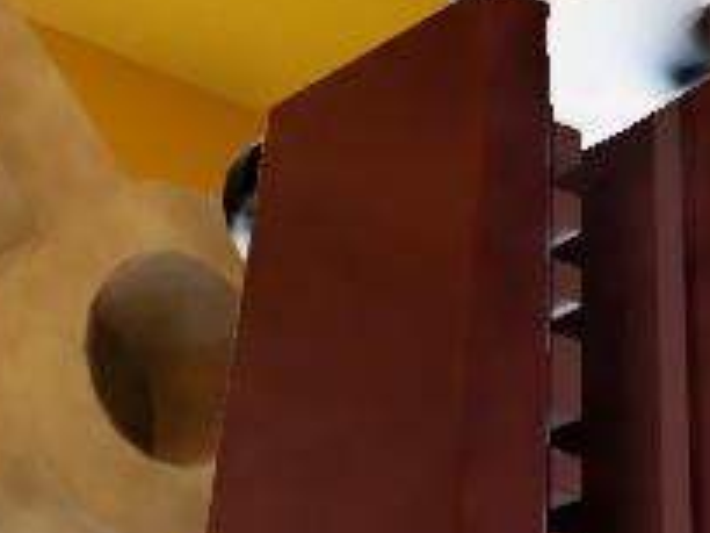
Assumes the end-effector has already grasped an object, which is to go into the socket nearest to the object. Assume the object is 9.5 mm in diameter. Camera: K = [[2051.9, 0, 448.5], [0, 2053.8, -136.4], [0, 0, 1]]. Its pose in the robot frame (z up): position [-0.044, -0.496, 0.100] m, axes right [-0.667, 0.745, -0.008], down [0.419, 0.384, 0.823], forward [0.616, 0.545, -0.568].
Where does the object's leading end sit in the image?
[284, 211]
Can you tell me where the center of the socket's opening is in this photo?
[178, 356]
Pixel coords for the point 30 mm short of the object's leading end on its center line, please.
[596, 58]
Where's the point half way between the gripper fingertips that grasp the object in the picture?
[493, 109]
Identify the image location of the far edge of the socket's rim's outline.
[254, 317]
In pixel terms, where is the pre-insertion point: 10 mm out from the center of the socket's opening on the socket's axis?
[269, 314]
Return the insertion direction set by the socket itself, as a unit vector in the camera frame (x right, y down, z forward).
[-0.67, 0.42, 0.62]
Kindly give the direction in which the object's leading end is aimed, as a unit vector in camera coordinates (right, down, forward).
[-0.63, 0.39, 0.67]
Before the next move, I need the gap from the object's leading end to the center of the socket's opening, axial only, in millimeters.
11.8 mm
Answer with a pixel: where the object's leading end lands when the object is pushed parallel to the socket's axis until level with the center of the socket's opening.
[178, 265]
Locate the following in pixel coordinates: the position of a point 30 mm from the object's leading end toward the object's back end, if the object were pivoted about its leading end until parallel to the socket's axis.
[613, 42]
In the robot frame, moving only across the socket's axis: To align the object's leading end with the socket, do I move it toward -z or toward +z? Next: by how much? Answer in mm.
+z, 6.4 mm
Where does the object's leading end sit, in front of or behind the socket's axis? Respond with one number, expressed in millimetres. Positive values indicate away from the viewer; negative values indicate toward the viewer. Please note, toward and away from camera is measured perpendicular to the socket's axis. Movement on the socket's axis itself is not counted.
3.3
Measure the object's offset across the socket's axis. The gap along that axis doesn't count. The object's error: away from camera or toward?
Away from the camera.
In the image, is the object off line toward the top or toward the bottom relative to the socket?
Toward the top
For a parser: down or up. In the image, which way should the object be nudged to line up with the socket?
down
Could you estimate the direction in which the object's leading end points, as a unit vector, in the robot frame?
[1.00, 0.04, -0.05]
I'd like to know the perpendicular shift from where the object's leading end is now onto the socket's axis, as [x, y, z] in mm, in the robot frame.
[0.0, 0.6, 6.4]
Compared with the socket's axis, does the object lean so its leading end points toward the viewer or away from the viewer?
away
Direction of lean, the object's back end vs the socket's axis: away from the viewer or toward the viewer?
toward
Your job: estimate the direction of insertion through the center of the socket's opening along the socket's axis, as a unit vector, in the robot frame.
[1.00, 0.00, 0.00]
